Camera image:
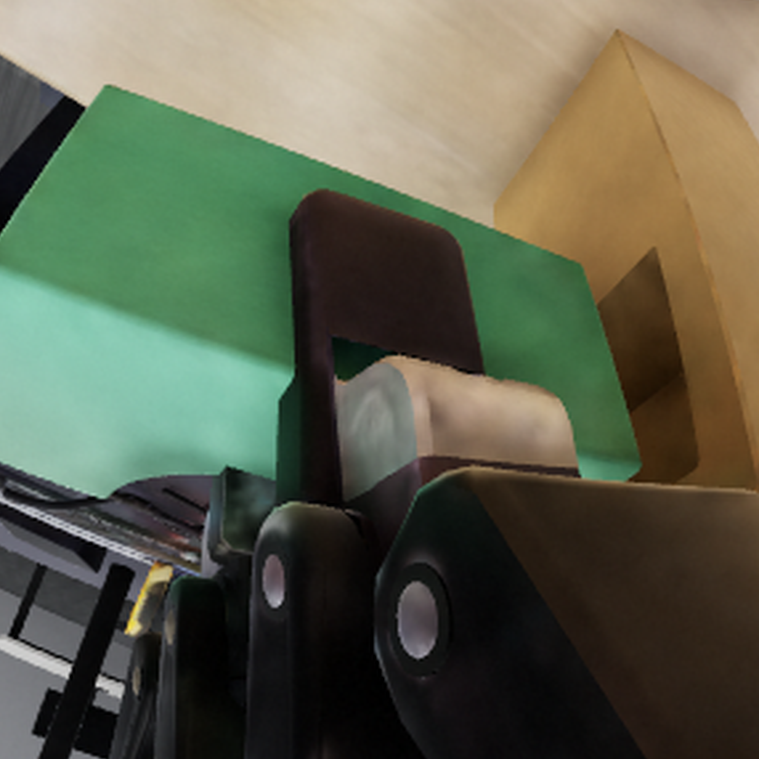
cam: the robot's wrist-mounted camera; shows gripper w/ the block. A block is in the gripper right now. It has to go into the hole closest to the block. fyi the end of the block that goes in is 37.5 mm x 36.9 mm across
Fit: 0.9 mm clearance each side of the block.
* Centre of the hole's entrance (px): (590, 414)
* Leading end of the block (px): (534, 429)
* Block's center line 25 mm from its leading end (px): (386, 387)
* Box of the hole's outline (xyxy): [512, 243, 700, 573]
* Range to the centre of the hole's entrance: 10.6 cm
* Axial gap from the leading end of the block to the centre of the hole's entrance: 6.8 mm
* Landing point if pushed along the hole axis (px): (570, 441)
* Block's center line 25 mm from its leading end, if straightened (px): (386, 375)
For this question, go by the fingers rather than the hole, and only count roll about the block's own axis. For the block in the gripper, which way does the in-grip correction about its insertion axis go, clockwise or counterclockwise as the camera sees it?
clockwise
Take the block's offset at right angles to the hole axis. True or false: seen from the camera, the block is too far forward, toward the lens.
False
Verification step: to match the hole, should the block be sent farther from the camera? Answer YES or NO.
NO
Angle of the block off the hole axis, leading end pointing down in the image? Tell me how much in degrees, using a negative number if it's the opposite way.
-3
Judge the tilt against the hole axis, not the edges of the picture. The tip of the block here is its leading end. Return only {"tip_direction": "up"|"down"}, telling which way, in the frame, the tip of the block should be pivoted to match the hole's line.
{"tip_direction": "down"}
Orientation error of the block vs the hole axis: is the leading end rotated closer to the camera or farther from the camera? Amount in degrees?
4° farther
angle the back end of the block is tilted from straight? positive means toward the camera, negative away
+4°
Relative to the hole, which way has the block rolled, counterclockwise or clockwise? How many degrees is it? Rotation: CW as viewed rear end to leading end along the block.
6° counterclockwise
